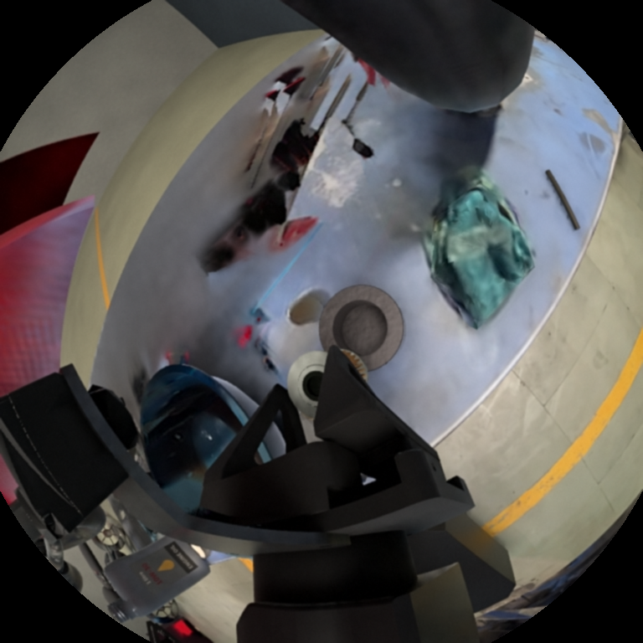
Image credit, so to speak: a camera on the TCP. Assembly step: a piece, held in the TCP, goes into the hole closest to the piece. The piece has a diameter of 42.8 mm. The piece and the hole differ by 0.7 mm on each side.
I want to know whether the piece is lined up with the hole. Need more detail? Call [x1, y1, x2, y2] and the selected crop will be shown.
[200, 230, 440, 470]
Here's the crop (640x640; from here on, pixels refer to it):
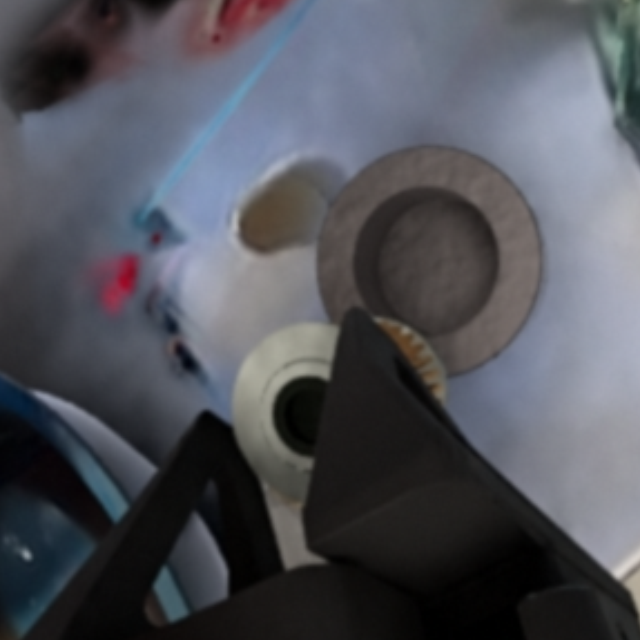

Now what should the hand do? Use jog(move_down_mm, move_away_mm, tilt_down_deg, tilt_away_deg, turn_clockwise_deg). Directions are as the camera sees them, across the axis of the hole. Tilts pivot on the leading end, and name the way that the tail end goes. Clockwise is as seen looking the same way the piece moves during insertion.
jog(-35.7, -18.2, 0, 1, 0)

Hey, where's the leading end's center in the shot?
(376, 390)

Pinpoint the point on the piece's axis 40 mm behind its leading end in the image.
(325, 410)

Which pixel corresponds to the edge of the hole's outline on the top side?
(414, 187)

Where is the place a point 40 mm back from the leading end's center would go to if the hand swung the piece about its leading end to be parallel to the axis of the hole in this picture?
(323, 410)

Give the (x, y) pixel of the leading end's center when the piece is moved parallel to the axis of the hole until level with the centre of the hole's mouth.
(378, 389)
